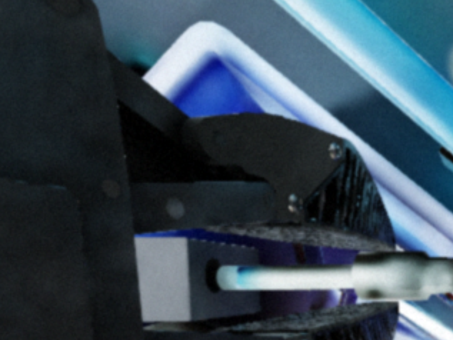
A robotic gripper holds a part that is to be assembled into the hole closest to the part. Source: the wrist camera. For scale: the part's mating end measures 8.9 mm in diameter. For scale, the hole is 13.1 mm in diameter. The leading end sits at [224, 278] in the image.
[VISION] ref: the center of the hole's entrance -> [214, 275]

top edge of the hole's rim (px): [213, 257]
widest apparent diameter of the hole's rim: 35 px
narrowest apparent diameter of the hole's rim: 18 px
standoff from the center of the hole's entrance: 4.8 mm
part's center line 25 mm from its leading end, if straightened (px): [296, 278]
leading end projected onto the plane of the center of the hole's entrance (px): [210, 278]
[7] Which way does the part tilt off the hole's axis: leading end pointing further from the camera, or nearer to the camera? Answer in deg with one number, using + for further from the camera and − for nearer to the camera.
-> 11
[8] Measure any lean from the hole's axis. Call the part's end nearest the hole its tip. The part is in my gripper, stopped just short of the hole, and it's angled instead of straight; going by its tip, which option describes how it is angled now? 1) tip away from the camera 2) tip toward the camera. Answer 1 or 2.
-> 1
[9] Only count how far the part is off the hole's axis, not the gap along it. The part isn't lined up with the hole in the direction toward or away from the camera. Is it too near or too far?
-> Too near
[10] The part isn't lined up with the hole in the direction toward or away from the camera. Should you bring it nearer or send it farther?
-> Farther
